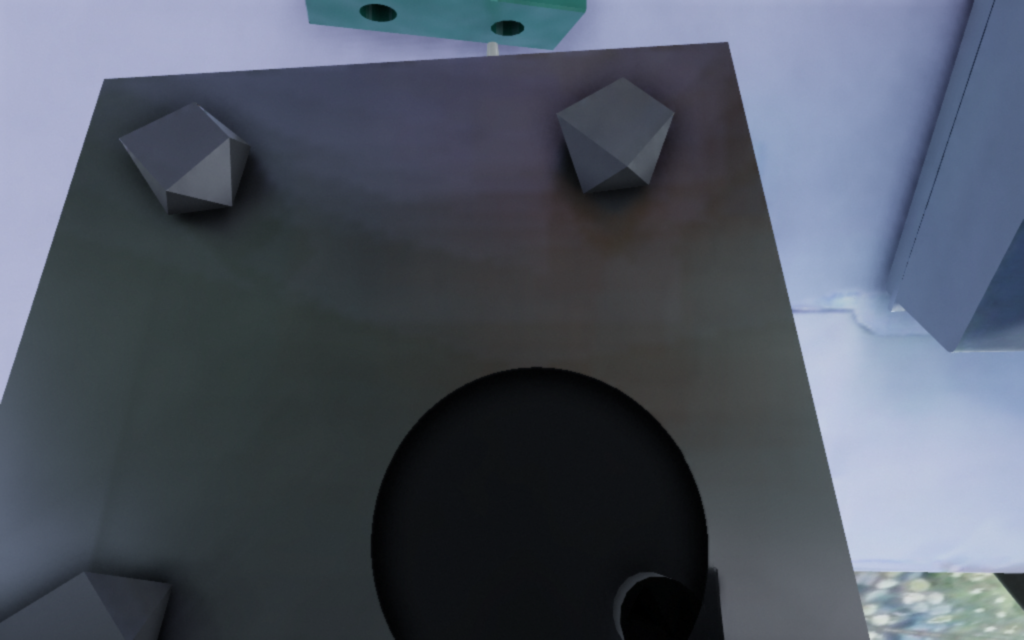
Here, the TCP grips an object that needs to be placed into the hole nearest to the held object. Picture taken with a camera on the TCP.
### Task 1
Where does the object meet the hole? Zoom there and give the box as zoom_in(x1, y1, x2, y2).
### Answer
zoom_in(450, 0, 560, 110)
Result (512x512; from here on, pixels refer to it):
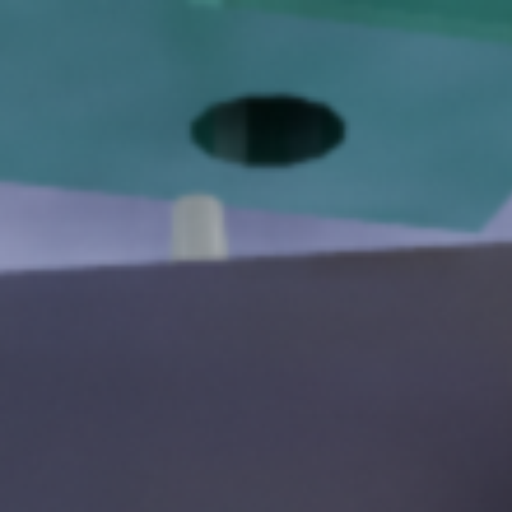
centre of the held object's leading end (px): (197, 206)
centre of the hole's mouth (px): (268, 131)
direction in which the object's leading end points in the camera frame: [-0.04, -1.00, 0.02]
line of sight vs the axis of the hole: 66°
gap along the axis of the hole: 3.0 mm
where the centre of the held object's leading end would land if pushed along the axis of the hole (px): (196, 132)
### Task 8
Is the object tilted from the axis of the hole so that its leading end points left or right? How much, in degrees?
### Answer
left, 2°
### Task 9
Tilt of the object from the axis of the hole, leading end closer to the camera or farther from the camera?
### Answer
farther
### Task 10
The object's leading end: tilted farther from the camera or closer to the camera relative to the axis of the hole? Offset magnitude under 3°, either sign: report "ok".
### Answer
farther
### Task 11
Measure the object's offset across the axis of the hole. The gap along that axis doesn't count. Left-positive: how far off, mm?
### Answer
3.0 mm
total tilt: 6°
